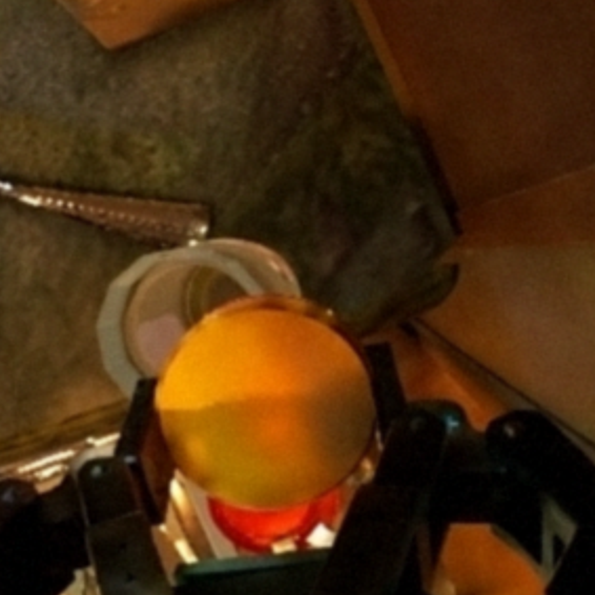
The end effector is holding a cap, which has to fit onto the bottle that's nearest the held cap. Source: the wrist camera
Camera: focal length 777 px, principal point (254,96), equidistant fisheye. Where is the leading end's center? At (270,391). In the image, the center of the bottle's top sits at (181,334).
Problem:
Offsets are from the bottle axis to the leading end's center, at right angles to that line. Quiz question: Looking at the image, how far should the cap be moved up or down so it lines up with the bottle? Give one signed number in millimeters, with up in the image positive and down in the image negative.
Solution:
+14.2 mm
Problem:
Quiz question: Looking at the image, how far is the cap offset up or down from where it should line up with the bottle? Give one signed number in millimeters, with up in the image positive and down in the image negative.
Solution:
-14.2 mm
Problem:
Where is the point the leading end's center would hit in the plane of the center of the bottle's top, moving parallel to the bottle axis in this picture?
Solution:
(271,387)
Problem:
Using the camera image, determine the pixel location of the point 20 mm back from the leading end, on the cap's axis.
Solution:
(264,409)
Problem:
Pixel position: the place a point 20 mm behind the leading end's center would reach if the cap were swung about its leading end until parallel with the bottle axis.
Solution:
(264,406)
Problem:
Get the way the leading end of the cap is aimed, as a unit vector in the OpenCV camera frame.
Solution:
[0.08, 0.16, 0.98]
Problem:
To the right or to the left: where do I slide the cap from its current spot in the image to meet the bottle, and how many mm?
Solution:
To the left, 24.6 mm
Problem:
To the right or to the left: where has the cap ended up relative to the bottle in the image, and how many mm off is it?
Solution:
To the right, 24.6 mm
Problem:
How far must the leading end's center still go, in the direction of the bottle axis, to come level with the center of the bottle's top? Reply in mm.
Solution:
Hard to tell when looking along the axis: roughly 0 to 21 mm. A look from the side would help.
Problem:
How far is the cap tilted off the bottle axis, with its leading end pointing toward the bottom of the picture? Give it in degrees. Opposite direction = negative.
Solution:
-2.1
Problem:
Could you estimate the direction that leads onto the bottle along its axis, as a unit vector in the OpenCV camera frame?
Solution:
[0.09, 0.20, 0.98]
